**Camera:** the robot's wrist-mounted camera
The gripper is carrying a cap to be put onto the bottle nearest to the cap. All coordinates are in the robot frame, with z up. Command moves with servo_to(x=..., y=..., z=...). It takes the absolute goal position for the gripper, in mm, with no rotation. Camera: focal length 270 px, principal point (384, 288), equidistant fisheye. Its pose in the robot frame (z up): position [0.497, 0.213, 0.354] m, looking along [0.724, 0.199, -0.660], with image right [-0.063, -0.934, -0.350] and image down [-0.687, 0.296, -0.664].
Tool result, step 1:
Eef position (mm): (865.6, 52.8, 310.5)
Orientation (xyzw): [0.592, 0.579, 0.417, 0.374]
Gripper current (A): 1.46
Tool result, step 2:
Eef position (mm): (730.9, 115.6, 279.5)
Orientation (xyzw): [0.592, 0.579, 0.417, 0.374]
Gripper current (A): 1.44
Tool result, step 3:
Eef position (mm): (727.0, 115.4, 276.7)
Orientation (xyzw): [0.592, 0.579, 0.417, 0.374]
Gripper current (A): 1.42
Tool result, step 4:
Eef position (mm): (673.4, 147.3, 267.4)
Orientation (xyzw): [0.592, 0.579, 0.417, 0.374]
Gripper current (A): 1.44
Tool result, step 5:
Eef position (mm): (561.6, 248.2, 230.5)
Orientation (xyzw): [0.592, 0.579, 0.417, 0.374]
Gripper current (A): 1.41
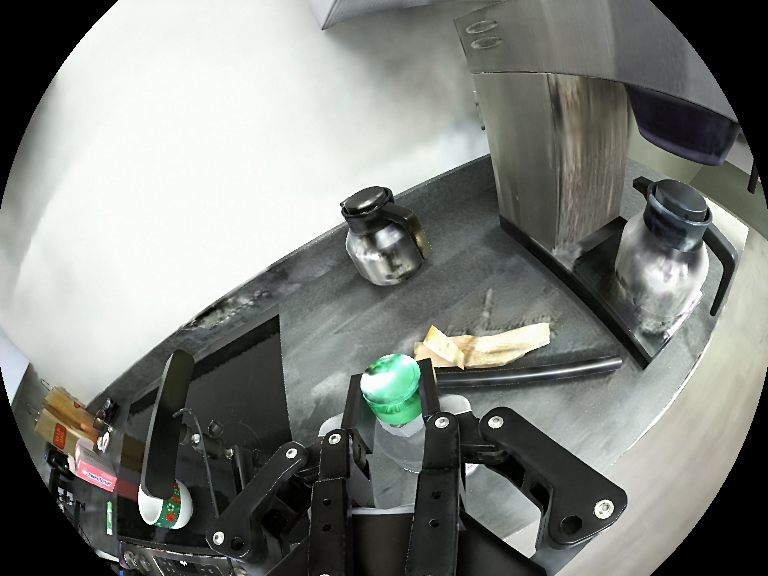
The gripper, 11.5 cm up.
servo_to(x=561.6, y=248.2, z=345.5)
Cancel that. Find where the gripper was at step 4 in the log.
(673.4, 147.3, 267.4)
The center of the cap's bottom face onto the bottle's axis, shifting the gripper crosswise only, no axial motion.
servo_to(x=559.2, y=252.8, z=230.5)
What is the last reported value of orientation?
[0.592, 0.579, 0.417, 0.374]
